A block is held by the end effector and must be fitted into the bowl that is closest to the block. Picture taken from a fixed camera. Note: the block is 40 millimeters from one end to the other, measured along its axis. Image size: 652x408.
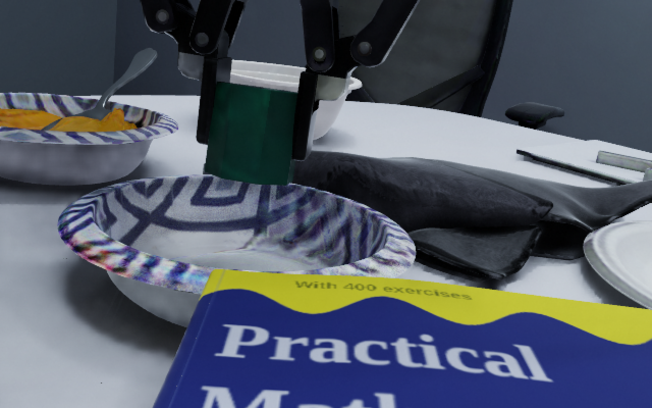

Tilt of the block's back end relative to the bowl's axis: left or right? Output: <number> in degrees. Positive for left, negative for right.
-2
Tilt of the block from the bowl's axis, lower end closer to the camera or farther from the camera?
Closer
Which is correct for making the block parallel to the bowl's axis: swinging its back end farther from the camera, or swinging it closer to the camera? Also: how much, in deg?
7° closer
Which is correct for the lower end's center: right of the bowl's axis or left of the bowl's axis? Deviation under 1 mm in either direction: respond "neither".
neither
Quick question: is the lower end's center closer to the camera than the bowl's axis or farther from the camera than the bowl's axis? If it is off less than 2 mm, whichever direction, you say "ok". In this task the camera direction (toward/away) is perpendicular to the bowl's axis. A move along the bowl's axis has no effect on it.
Farther
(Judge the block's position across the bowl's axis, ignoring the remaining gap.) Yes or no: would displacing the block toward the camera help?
Yes
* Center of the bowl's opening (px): (244, 216)
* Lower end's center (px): (249, 177)
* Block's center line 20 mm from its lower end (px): (255, 132)
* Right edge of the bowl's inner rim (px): (385, 230)
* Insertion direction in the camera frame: [-0.13, 0.95, 0.28]
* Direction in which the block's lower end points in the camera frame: [-0.15, 0.98, 0.16]
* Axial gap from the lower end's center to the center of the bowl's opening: 16.3 mm
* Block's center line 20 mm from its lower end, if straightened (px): (253, 132)
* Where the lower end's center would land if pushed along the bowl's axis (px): (245, 212)
